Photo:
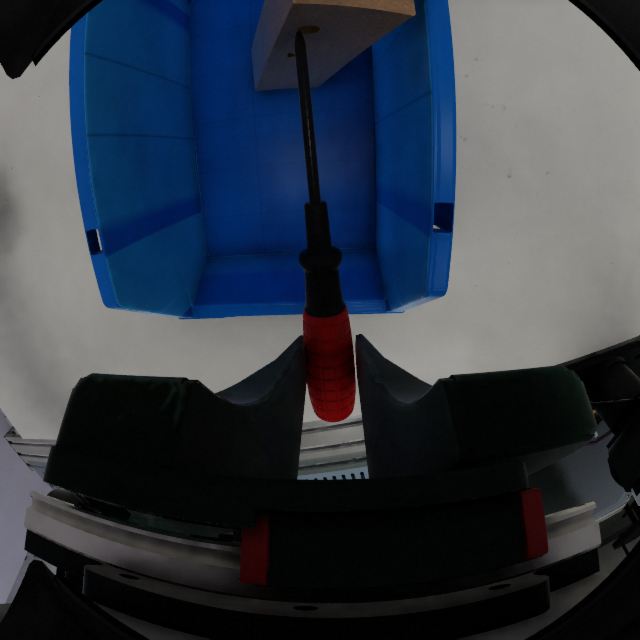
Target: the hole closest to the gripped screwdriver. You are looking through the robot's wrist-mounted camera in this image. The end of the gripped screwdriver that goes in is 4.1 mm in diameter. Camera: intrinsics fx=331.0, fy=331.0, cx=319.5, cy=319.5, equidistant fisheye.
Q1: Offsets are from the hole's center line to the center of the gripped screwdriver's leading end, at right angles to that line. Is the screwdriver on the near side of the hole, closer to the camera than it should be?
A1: Yes

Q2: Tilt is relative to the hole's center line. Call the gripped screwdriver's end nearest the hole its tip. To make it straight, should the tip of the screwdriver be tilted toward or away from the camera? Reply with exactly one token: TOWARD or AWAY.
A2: AWAY

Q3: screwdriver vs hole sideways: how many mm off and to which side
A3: 3.4 mm, left

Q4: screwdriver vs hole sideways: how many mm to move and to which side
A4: 3.4 mm, right

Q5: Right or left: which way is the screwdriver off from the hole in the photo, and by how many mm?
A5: Left, 3.4 mm
